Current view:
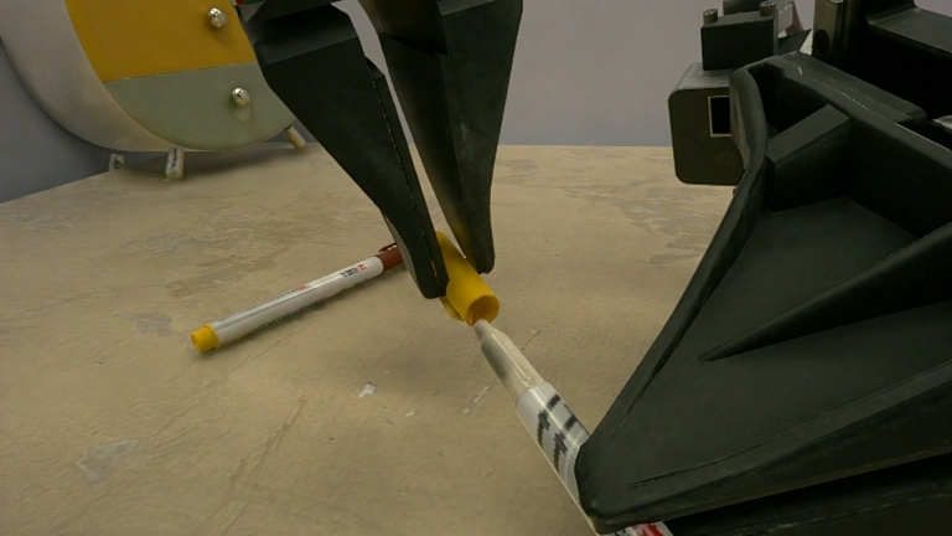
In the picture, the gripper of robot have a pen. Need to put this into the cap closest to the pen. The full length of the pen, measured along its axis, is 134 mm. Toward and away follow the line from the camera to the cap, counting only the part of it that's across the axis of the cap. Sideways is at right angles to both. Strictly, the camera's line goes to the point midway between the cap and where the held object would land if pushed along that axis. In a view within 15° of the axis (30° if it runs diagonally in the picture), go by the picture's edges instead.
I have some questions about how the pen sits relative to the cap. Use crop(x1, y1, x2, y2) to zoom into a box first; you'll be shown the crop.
crop(400, 270, 530, 400)
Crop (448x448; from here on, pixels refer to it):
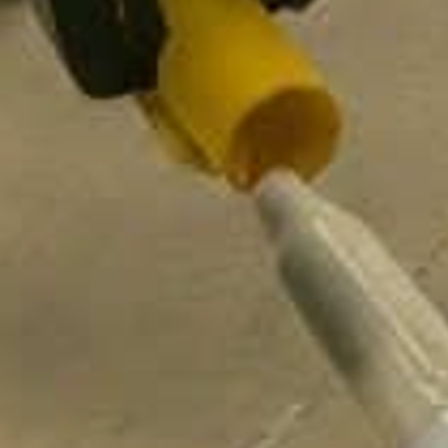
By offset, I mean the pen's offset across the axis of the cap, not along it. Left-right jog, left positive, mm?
-3 mm
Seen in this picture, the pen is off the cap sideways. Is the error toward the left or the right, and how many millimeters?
Toward the left, 3 mm
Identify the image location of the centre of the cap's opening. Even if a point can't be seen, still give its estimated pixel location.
(283, 141)
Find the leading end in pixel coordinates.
(253, 161)
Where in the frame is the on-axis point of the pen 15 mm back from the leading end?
(334, 273)
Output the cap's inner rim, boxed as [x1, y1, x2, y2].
[229, 90, 335, 191]
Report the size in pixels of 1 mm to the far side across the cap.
9.4
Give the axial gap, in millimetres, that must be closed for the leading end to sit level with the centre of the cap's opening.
1 mm
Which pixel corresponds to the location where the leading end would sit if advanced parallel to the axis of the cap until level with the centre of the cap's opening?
(248, 155)
